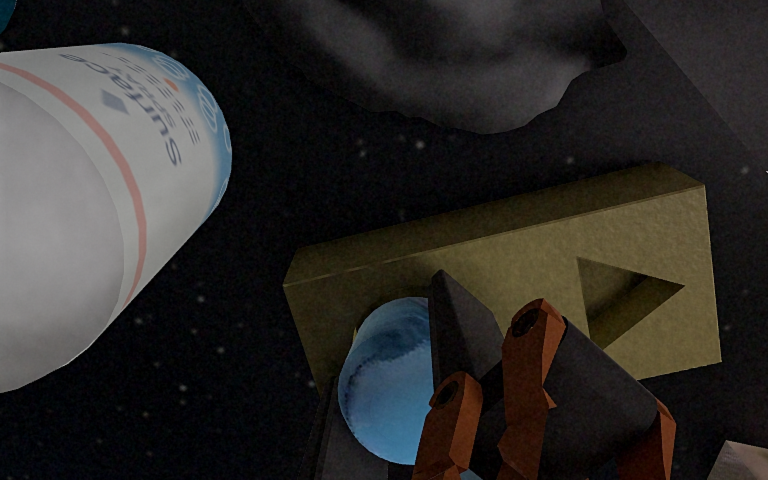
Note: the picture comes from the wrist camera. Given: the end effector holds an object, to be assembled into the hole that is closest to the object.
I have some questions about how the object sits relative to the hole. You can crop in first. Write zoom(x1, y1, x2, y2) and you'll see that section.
zoom(280, 200, 550, 470)
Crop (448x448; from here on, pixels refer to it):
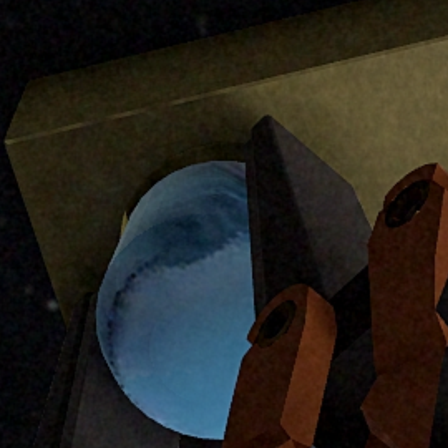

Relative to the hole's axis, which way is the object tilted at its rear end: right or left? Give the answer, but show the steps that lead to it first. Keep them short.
Leading end at (226, 261)
30 mm back along its center line: (210, 343)
If it were straight, that would be at (234, 360)
The difference has a component of 22.7 px left
At about 6.49 px/mm, that's 22.7 / 6.49 = 3.5 mm
Its rear end leans asin(3.5 / 30) = 7° that way, so its leading end points right
So: Left

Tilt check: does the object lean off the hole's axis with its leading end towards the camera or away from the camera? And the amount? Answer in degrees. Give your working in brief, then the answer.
If it were straight, the object would be seen about 30° from end-on
It's seen about 25° from end-on
Its rear end leans 30 - 25 = 5° towards the camera, so its leading end points away from the camera
So: 5° away

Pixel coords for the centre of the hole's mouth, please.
(228, 241)

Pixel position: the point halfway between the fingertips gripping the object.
(210, 251)

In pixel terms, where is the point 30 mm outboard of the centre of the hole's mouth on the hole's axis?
(236, 332)

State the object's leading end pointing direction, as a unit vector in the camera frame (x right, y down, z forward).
[0.13, -0.24, 0.96]

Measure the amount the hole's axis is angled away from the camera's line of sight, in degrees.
29

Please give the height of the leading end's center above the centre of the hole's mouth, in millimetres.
7.6

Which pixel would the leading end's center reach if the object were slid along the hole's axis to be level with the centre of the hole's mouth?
(225, 241)

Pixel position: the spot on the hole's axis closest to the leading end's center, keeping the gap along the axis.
(230, 262)
